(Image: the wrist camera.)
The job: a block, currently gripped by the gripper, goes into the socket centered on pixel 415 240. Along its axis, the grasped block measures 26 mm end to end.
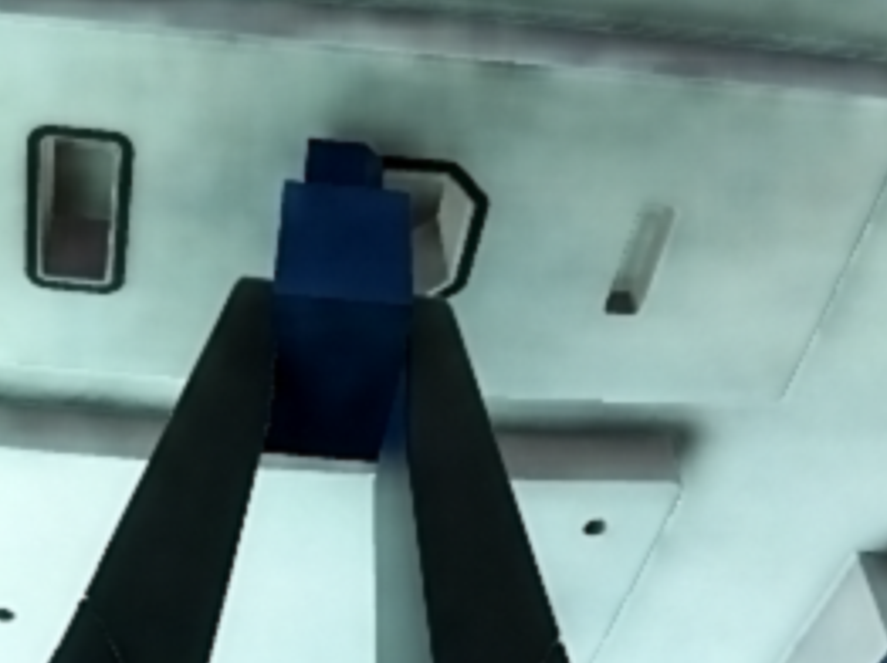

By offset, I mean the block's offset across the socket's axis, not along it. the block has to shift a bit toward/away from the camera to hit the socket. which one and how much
away, 9 mm
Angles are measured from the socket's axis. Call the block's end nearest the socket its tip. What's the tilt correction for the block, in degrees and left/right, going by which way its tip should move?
5° left
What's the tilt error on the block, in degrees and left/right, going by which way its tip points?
5° right
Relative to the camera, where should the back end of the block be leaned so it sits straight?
Away from the camera
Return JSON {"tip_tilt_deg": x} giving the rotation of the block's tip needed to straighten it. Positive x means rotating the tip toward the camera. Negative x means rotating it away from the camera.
{"tip_tilt_deg": 2}
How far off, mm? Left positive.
8 mm
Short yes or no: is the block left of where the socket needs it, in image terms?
Yes
